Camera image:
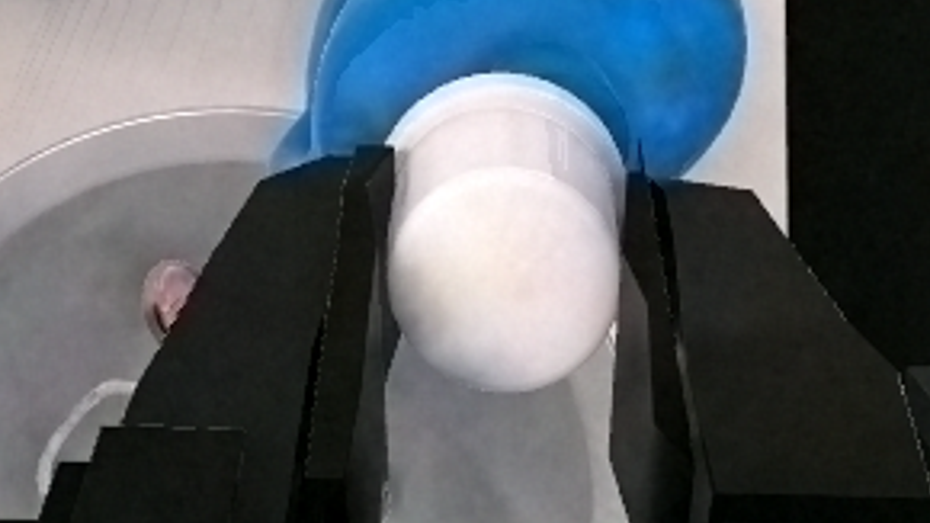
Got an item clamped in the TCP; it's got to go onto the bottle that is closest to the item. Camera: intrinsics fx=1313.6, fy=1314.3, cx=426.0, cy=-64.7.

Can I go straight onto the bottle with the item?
Not yet. Move the item 6.5 mm right and 3.9 mm toward the camera. Then guide it straight on.
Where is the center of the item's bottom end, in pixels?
[500, 193]
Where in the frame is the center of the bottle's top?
[554, 142]
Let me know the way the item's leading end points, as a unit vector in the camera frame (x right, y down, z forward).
[0.04, -0.13, 0.99]
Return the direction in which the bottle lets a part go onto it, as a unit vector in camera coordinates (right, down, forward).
[0.02, -0.13, 0.99]
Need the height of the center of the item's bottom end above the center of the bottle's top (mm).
0.9
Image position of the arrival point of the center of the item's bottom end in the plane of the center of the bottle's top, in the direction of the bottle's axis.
[499, 190]
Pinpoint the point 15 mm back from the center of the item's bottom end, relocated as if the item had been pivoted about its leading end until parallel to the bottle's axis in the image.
[506, 247]
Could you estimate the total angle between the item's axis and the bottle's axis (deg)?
1.3
